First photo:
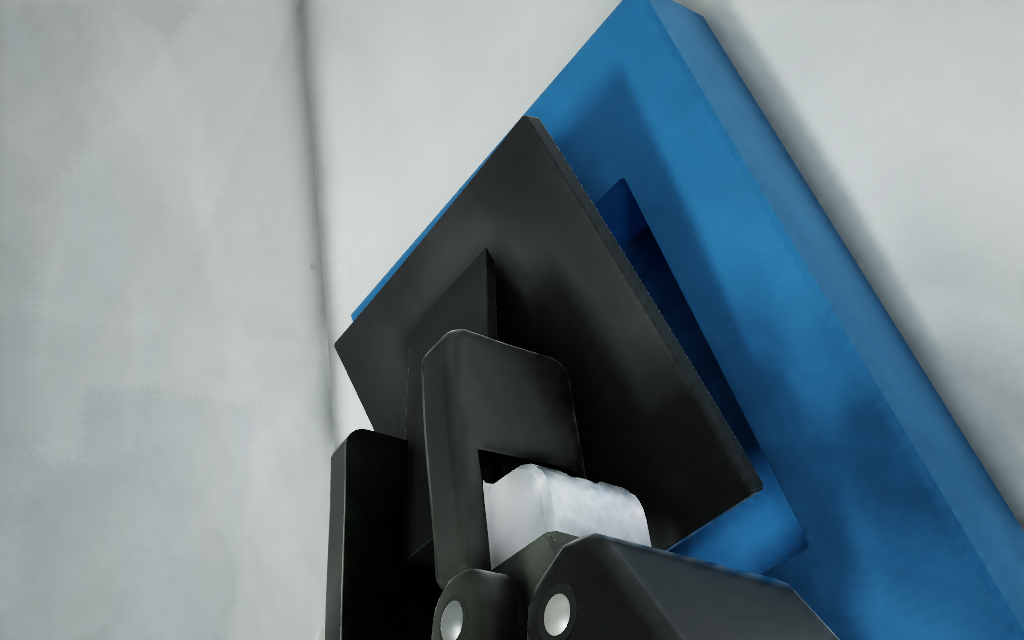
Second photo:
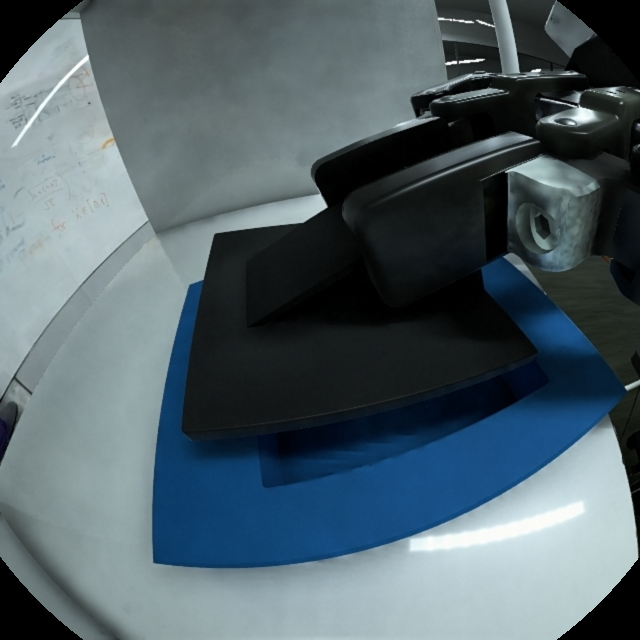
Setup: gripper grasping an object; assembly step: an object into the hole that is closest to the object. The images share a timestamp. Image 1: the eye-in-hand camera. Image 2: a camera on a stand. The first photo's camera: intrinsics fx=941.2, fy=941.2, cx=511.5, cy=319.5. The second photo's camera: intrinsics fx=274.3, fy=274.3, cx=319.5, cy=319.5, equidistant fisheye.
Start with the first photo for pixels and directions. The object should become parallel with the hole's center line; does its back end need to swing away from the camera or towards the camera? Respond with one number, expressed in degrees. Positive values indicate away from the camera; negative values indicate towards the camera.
4
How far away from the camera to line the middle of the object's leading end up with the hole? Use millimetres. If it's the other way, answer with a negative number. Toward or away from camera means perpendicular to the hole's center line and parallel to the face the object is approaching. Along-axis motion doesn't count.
-0.4
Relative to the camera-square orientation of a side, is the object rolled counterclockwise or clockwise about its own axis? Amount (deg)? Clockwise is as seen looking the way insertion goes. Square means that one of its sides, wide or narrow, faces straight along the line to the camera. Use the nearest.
Counterclockwise, 25°
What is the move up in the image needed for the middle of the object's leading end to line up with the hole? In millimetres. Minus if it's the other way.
-7.4
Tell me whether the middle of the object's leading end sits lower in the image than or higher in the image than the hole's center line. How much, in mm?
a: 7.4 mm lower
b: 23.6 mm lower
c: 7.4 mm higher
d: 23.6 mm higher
c
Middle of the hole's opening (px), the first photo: (571, 445)
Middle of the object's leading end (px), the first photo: (519, 400)
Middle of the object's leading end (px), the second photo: (344, 289)
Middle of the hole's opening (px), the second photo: (377, 327)
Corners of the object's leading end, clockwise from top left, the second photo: (216, 245), (407, 226), (529, 365), (191, 444)
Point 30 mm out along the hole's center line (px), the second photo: (369, 222)
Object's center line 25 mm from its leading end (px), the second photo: (350, 187)
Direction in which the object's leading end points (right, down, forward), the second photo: [0.00, 0.72, 0.69]
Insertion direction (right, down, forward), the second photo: [0.18, 0.71, 0.68]
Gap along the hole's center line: 12.5 mm
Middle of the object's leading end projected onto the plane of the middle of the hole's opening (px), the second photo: (350, 325)
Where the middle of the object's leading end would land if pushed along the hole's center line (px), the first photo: (570, 403)
